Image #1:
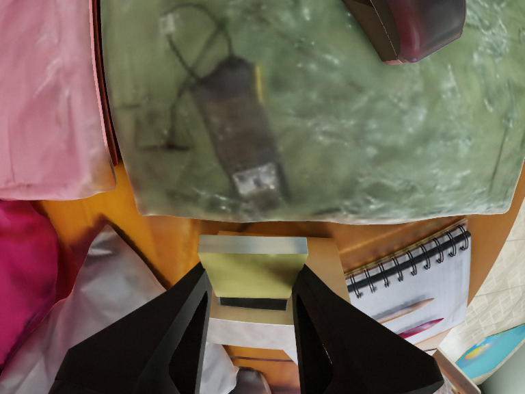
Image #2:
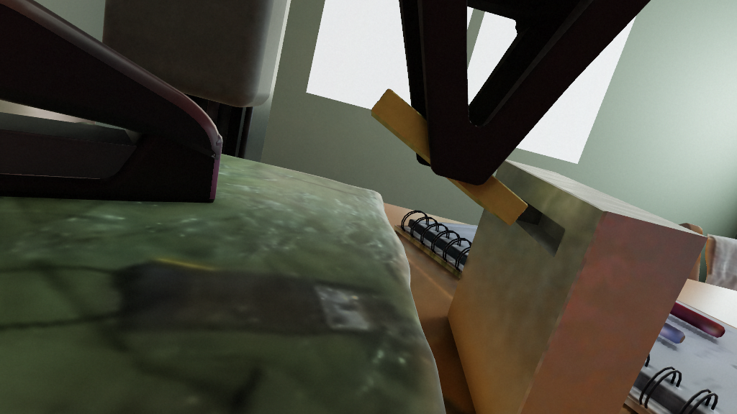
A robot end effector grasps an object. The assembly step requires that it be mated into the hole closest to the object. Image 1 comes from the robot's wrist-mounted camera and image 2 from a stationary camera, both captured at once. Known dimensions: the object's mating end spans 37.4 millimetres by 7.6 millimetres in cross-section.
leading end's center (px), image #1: (252, 291)
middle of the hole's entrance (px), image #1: (252, 303)
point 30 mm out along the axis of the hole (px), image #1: (253, 262)
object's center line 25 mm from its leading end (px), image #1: (253, 273)
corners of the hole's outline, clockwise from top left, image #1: (219, 293), (287, 299), (287, 311), (216, 305)
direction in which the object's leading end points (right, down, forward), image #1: [-0.03, 0.62, 0.78]
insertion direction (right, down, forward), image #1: [-0.04, 0.89, 0.45]
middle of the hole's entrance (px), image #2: (535, 223)
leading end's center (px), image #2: (500, 205)
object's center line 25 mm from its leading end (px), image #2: (441, 156)
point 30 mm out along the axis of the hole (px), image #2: (446, 200)
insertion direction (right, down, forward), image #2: [0.97, 0.25, 0.03]
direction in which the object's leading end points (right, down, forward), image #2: [0.78, 0.62, 0.11]
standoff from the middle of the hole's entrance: 12.6 mm
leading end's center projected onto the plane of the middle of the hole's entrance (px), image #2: (537, 214)
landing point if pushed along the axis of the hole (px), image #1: (252, 306)

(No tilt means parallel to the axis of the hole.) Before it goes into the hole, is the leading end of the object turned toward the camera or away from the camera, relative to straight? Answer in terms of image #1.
away

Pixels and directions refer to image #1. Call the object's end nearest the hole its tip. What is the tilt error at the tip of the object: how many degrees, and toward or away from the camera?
25° away from the camera

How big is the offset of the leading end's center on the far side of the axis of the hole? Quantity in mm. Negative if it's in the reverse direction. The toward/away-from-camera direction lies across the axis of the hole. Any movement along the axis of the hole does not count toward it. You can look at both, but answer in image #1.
-2.8

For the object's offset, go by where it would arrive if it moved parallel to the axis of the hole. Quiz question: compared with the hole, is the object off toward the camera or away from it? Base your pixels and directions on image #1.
Toward it

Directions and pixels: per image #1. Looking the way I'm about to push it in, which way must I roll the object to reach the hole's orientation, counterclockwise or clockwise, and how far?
Clockwise, 5°.

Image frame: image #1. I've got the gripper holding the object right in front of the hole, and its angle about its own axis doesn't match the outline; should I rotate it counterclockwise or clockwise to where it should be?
Rotate it 5° clockwise.

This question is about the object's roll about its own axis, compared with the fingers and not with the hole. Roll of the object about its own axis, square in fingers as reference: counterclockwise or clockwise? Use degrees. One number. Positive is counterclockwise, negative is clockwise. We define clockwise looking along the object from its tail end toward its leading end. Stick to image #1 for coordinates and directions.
0

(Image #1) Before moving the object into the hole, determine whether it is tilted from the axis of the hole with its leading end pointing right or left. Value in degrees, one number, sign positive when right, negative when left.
0

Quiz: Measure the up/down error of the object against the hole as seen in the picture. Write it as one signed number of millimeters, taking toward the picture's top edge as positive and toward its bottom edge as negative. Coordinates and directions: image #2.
+2.8 mm

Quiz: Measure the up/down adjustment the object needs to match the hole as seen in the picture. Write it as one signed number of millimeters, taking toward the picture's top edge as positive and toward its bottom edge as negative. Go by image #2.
-2.8 mm
